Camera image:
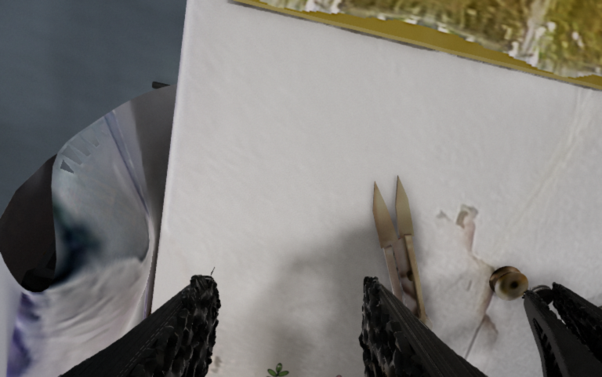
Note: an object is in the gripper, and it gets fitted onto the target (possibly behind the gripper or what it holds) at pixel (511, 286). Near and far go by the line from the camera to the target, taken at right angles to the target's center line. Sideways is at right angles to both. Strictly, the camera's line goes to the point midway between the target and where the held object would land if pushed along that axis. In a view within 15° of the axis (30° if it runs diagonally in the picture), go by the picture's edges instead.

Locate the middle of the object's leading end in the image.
(537, 294)
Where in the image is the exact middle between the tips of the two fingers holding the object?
(539, 291)
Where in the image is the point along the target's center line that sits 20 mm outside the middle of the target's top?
(529, 303)
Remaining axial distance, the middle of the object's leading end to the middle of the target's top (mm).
16 mm
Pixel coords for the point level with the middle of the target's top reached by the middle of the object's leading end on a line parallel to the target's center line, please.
(523, 281)
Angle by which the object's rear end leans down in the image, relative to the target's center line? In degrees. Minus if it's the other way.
5
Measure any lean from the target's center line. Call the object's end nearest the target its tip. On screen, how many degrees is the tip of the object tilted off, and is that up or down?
5°, up
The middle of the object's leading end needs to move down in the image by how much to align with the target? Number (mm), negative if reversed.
8
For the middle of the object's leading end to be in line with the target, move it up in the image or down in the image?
down
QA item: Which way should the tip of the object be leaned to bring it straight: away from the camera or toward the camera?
The tip should be leaned 9° away from the camera.
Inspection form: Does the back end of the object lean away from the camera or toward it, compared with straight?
The back end leans 9° away from the camera.
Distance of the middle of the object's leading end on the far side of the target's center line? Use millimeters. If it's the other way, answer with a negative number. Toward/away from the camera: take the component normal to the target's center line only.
3
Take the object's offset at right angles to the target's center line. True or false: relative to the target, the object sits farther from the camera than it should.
True
